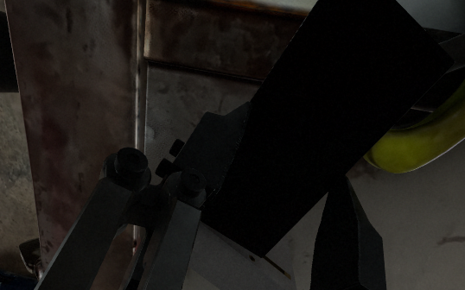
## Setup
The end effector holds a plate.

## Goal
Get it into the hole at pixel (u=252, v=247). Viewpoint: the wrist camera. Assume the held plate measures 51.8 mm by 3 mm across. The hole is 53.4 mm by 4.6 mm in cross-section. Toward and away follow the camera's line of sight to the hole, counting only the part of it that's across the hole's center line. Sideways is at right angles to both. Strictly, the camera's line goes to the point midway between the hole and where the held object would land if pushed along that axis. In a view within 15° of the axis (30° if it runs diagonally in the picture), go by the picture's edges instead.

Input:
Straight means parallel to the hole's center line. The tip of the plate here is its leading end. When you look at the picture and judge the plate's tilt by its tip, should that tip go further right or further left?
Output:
The tip should go further left.
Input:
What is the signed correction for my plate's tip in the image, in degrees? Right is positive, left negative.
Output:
-2.8°
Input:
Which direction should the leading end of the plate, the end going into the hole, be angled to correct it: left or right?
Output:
left
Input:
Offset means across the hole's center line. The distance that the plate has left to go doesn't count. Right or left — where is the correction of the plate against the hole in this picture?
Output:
Right
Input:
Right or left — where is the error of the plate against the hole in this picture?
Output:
Left
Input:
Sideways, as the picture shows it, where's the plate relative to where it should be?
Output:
Too far left
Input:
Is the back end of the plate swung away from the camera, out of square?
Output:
No
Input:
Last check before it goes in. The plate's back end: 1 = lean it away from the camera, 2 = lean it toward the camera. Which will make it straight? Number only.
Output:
1
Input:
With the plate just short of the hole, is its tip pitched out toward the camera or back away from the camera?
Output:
Back away from the camera
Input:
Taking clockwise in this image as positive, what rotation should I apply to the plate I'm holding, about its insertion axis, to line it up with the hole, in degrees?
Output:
+5.7°
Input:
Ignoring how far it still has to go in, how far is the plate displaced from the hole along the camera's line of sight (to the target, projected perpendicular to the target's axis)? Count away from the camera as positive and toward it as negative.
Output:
-29 mm
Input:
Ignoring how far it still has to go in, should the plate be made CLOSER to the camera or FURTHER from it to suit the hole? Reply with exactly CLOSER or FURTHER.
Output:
FURTHER
